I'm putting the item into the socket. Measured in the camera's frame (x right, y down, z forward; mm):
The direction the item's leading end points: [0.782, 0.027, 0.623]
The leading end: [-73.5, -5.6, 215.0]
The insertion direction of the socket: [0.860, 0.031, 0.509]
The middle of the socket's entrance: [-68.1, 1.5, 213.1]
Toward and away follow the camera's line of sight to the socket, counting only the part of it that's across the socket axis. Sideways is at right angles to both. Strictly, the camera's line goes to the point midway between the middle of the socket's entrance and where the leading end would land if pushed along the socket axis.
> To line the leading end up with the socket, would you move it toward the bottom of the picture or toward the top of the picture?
Down

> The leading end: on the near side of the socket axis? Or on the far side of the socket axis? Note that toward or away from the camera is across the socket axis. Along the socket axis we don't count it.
Far side

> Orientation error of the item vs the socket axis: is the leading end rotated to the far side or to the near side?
Far side
